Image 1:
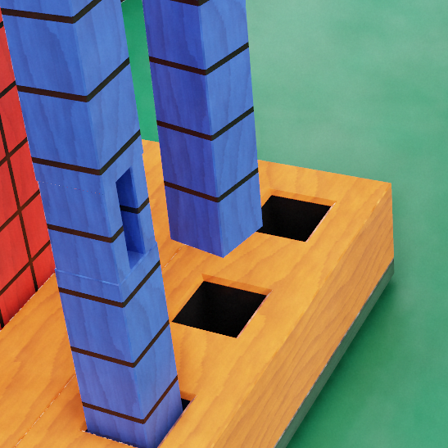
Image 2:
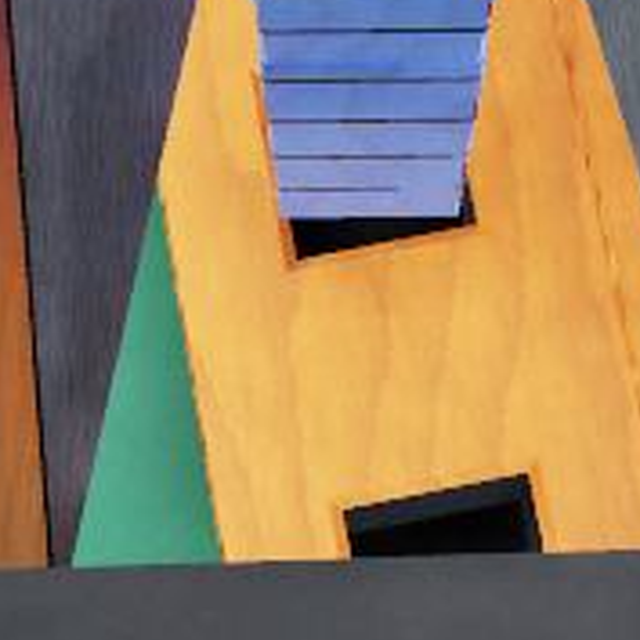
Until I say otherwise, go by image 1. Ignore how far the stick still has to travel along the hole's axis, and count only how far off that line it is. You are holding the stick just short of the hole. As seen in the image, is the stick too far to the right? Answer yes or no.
Yes
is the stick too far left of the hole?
no
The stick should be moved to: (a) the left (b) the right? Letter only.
a
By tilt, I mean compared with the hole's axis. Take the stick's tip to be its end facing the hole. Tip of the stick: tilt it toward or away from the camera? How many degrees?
Away, 2°
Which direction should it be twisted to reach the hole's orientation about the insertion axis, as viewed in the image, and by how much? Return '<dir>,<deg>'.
counterclockwise,10
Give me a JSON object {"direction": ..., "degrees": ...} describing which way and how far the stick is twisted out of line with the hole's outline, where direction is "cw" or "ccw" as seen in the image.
{"direction": "cw", "degrees": 10}
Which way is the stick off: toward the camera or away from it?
Away from the camera, 2 mm.
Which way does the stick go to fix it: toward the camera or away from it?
Toward the camera, 2 mm.
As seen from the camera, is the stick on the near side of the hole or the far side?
far
